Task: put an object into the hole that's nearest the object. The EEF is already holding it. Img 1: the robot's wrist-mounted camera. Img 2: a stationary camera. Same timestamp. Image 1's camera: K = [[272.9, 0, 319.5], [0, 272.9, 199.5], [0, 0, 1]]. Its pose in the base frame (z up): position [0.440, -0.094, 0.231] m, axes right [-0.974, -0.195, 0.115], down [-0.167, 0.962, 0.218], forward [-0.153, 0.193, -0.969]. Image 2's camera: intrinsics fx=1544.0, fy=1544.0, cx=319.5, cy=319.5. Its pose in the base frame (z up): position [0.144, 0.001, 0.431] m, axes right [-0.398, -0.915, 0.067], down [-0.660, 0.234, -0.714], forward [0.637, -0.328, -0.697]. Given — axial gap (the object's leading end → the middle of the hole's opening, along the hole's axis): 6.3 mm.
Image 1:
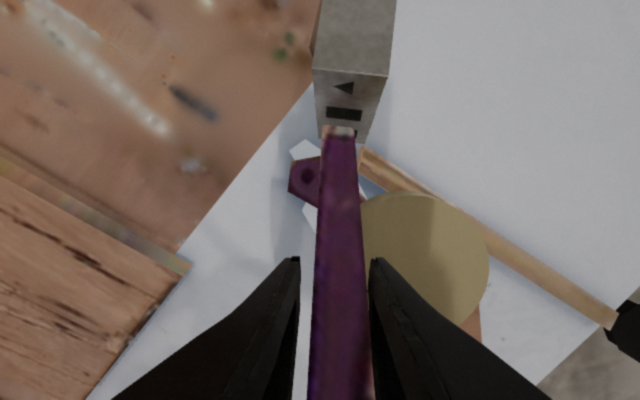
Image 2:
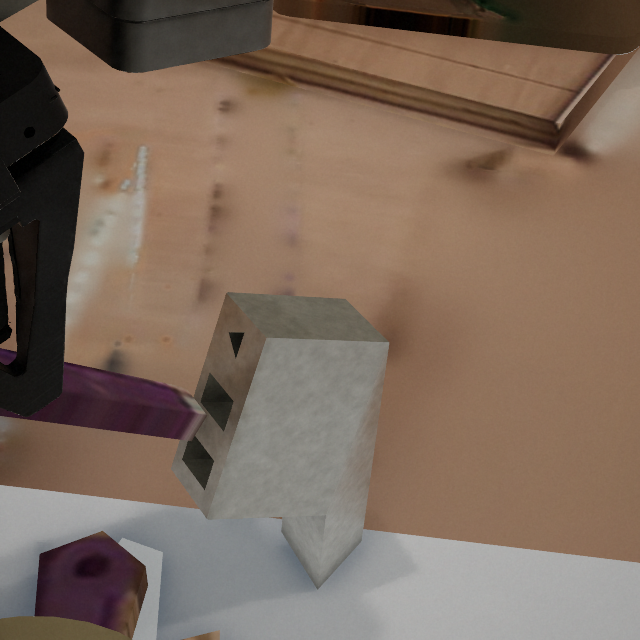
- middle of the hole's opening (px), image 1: (343, 113)
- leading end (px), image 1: (337, 131)
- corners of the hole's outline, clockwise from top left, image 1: (325, 106), (363, 110), (360, 121), (325, 117)
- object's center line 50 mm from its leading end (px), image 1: (338, 240)
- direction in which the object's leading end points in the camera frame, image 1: [0.02, -0.92, 0.39]
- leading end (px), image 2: (189, 414)
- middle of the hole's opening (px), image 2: (216, 401)
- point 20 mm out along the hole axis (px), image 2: (153, 401)
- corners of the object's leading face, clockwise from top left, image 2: (185, 387), (209, 415), (193, 441), (170, 412)
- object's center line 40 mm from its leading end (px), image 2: (77, 394)
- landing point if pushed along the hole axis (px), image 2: (209, 414)
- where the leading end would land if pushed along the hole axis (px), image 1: (339, 119)

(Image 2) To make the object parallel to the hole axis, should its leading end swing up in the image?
yes

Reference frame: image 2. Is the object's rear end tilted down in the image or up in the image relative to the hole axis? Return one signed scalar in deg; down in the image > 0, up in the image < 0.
-7

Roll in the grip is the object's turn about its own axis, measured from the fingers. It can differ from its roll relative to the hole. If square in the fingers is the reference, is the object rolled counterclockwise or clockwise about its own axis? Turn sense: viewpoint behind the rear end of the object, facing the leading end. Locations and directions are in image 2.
clockwise

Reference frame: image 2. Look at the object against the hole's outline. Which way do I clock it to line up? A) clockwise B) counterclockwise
B

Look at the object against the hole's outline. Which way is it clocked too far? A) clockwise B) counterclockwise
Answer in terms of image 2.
A

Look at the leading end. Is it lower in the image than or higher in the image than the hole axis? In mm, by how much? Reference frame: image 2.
lower, 3.6 mm

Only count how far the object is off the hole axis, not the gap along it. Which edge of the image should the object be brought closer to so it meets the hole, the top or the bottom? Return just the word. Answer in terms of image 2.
top

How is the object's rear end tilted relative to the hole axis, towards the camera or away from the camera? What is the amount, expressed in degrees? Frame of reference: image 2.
towards, 13°

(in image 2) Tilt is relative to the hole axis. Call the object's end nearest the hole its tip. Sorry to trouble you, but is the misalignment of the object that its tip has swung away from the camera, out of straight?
Yes

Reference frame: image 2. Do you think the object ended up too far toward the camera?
No

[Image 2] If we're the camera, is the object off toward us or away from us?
away from us
